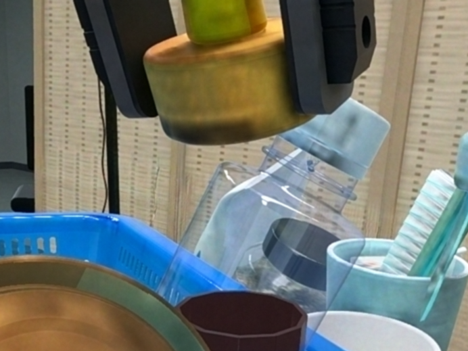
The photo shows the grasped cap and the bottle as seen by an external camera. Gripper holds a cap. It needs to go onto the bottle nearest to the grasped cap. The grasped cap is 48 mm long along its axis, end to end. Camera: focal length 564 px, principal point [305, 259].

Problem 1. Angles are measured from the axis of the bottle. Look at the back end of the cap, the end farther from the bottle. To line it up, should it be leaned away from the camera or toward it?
Away
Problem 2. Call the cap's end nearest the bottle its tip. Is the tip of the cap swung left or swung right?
It's swung right.
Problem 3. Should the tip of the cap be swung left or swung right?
It should be swung left.
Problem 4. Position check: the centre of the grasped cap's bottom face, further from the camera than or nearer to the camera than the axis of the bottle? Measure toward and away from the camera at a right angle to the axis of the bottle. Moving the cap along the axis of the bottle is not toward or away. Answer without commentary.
Further
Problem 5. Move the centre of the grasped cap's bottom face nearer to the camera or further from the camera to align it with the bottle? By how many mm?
4.0 mm nearer
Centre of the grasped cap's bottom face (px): [245, 116]
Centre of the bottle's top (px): [242, 311]
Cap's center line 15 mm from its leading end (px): [233, 54]
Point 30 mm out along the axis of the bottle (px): [249, 199]
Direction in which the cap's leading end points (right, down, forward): [0.15, 0.84, 0.53]
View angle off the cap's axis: 73°
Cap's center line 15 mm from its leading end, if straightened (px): [249, 53]
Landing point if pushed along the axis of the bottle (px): [234, 305]
